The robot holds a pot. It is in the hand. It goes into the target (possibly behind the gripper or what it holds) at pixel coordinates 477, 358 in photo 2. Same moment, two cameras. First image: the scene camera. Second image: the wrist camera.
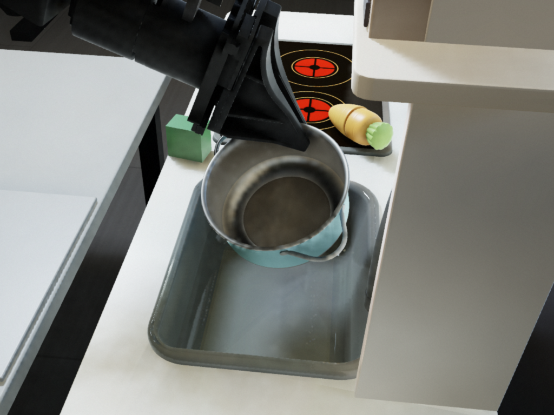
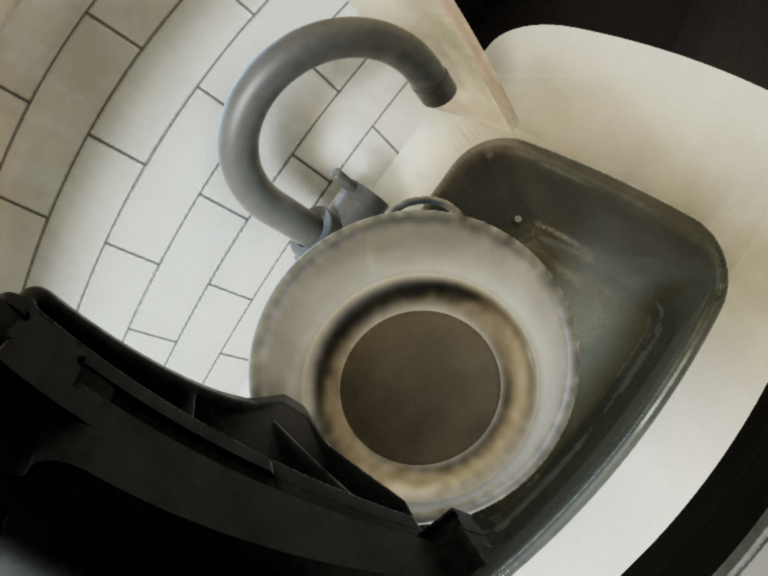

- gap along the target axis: 23.5 mm
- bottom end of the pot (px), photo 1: [286, 214]
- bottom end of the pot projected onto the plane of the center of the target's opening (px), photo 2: [440, 388]
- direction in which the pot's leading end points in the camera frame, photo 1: [0.21, 0.50, 0.84]
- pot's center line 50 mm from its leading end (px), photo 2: [407, 348]
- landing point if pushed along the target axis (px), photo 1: [285, 234]
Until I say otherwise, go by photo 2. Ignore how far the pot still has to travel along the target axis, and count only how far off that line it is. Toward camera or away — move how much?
15.1 mm toward the camera.
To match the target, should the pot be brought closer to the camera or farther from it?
Closer
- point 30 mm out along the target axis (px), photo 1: [276, 225]
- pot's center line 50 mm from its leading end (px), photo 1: [274, 183]
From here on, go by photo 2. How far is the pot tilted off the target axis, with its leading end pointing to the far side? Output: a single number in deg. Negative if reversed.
20
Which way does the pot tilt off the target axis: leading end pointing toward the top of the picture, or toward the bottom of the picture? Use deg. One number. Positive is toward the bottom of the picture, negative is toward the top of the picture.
16
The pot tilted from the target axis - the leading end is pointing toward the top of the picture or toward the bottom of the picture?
down
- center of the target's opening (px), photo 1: [276, 252]
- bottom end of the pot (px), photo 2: [419, 384]
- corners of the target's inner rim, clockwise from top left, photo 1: [204, 170], [371, 183], [376, 367], [147, 345]
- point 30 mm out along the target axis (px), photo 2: [453, 348]
